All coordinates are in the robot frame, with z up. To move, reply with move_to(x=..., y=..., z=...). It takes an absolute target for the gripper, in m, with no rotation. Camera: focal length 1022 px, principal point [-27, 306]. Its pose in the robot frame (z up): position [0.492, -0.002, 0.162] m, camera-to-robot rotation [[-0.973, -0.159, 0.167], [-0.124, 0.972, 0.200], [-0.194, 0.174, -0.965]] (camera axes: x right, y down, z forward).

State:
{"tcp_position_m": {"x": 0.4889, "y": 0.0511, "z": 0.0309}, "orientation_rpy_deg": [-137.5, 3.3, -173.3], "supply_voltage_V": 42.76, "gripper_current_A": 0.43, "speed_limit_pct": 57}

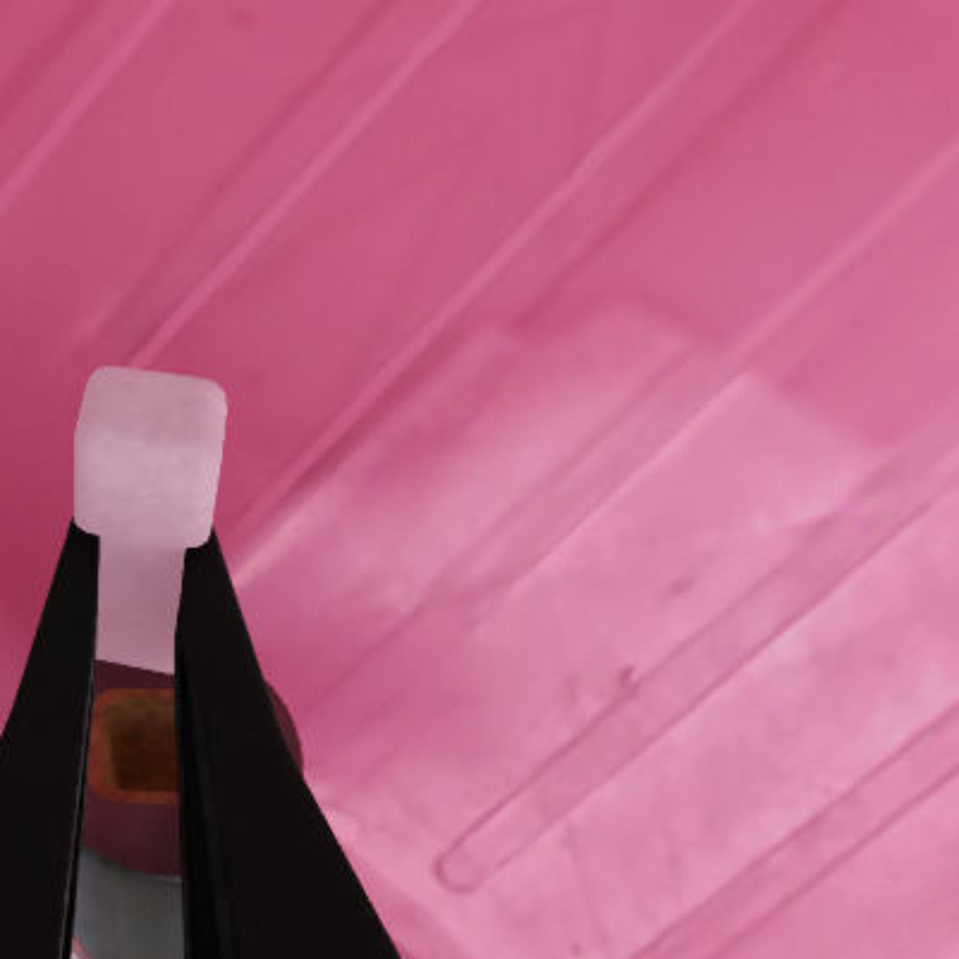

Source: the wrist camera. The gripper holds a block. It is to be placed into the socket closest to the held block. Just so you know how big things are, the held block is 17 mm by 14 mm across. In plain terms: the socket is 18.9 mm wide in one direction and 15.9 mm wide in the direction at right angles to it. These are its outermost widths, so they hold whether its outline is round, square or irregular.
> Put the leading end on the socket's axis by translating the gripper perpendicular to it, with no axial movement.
move_to(x=0.4853, y=0.0522, z=0.0349)
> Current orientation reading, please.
[-137.5, 3.3, -173.3]
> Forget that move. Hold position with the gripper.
move_to(x=0.4889, y=0.0511, z=0.0309)
